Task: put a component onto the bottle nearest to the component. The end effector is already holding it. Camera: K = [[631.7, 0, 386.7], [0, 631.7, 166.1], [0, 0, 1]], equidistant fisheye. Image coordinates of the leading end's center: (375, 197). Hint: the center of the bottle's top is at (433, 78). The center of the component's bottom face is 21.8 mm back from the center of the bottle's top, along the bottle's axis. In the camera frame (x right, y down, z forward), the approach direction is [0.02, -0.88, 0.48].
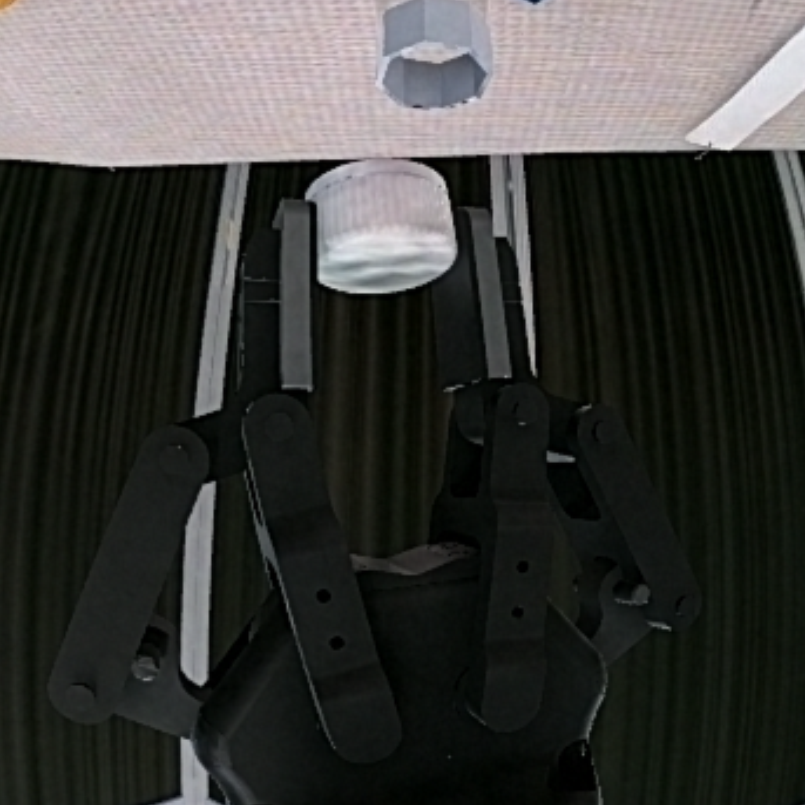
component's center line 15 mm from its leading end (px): (382, 259)
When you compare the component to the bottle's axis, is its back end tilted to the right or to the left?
right
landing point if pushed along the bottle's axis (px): (378, 115)
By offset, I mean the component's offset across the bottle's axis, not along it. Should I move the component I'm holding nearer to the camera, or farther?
I should move it nearer.
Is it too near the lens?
No
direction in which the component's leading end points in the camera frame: [-0.10, -0.83, 0.54]
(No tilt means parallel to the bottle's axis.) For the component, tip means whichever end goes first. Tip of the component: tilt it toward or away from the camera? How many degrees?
Toward, 4°
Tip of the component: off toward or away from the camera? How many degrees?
Away, 4°
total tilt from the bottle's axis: 8°
